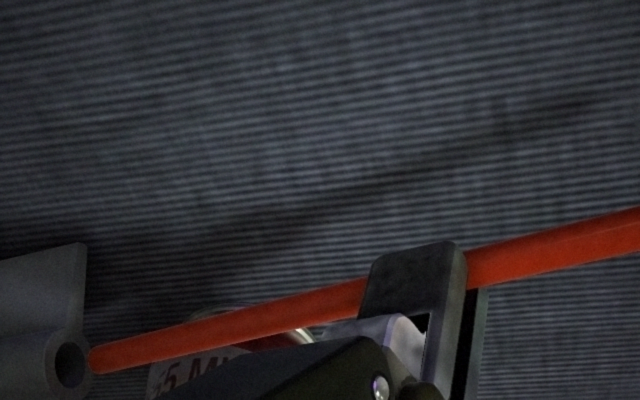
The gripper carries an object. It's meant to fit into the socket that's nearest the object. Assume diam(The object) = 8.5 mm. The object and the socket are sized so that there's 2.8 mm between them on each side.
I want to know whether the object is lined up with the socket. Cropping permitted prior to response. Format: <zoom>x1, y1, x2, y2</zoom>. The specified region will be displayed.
<zoom>0, 240, 160, 400</zoom>
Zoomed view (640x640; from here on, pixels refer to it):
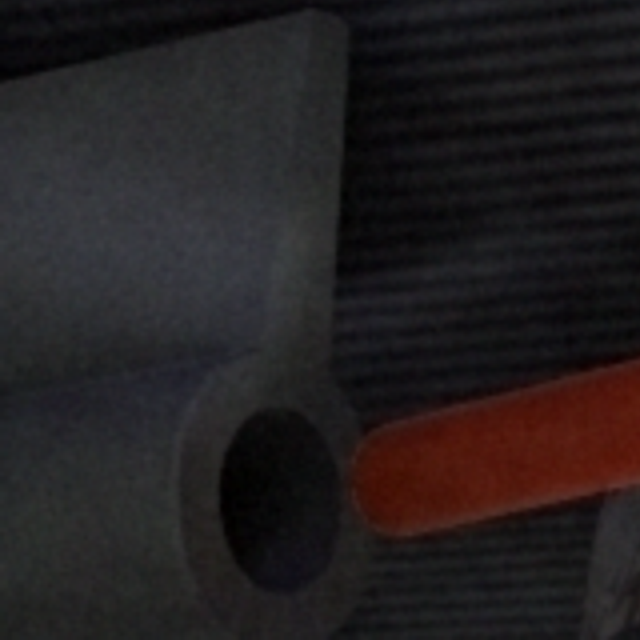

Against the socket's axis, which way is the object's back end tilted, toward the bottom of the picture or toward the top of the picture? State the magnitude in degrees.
Up, 2°

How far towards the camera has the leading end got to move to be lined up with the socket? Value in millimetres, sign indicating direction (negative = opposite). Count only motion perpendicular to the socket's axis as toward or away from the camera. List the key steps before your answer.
Leading end at (394, 480), socket at (282, 500)
Gap along the axis ≈ 8.5 mm
Pushed straight in, it lands at (301, 497)
Its miss has a component of 19.3 px further from the camera
Scale that way ≈ 8.6 px/mm
Offset = 19.3 / 8.6 = 2.2 mm
Final answer: 2.2

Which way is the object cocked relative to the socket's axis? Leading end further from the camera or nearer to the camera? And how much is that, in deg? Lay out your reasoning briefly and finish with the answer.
If it were straight, the object would be seen about 54° from end-on
It's seen about 41° from end-on
Its back end leans 54 - 41 = 13° nearer to the camera, so its leading end points further from the camera
Final answer: Further, 13°

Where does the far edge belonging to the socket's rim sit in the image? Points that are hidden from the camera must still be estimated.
(341, 489)

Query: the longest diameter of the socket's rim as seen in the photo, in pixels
190 px

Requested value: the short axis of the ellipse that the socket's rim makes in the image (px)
122 px

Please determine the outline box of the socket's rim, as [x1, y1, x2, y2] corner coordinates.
[219, 406, 341, 595]

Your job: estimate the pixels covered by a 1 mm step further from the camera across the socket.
8.7

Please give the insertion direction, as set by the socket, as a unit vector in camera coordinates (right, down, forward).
[-0.93, 0.22, 0.29]

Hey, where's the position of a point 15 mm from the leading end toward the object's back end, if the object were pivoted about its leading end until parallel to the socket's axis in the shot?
(564, 450)
